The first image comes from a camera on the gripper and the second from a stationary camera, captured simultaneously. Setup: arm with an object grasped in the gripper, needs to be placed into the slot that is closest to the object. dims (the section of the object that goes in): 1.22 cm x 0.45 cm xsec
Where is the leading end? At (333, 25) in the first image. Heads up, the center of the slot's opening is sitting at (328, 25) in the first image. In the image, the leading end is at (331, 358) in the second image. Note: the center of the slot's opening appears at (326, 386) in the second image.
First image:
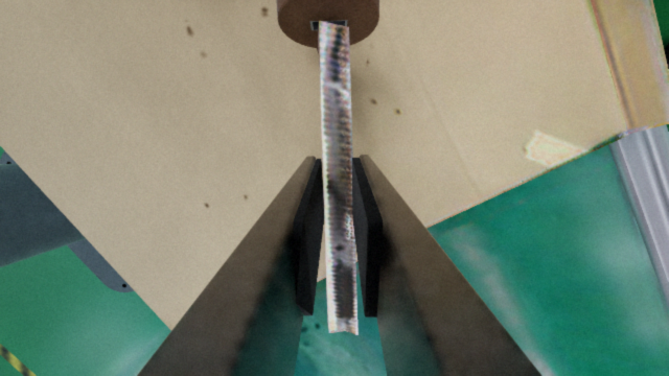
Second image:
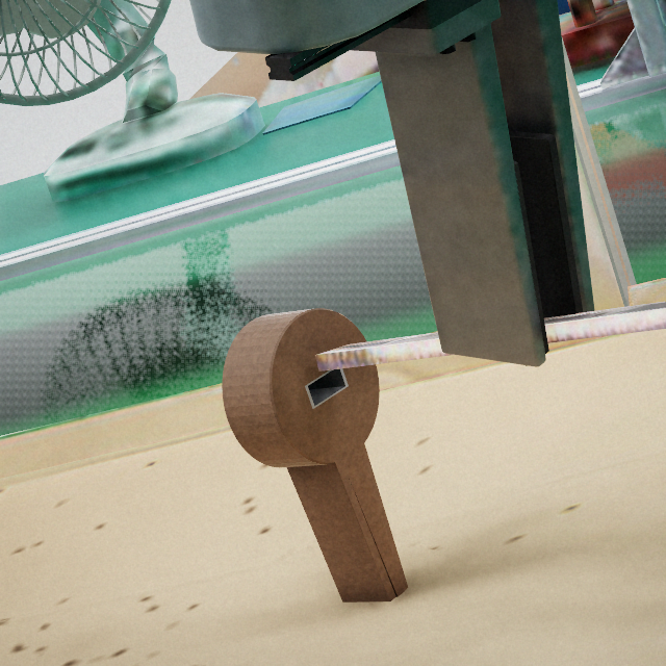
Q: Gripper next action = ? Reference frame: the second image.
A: Twist the object 9.6° counterclockwise, as seen from its rear end. Shift the object 7.4 mm toward the bottom of the picture and 0.8 mm to the far side. Then guide it straight in.
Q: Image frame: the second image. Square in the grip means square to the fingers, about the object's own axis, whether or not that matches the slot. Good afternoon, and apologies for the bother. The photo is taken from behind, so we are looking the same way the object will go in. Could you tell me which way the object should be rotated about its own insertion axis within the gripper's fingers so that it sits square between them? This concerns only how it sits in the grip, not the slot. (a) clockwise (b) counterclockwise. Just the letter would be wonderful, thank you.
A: b
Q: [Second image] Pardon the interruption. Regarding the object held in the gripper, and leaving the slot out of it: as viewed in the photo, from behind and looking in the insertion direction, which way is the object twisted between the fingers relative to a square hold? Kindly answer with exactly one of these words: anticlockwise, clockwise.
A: clockwise
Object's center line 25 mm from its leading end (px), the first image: (334, 91)
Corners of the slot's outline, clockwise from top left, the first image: (312, 21), (345, 20), (344, 29), (313, 29)
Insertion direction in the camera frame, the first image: [-0.03, -0.98, -0.17]
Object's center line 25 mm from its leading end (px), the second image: (398, 349)
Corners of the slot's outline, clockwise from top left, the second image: (307, 386), (338, 366), (345, 386), (314, 406)
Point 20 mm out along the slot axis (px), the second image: (380, 380)
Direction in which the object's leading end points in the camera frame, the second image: [-0.71, 0.10, 0.70]
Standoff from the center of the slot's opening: 3.7 mm
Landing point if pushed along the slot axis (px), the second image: (322, 359)
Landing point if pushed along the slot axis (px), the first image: (332, 14)
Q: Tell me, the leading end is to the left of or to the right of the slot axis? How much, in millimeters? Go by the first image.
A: 1.8 mm right
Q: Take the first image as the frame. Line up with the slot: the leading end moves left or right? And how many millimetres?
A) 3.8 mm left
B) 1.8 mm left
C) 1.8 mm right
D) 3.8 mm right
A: B
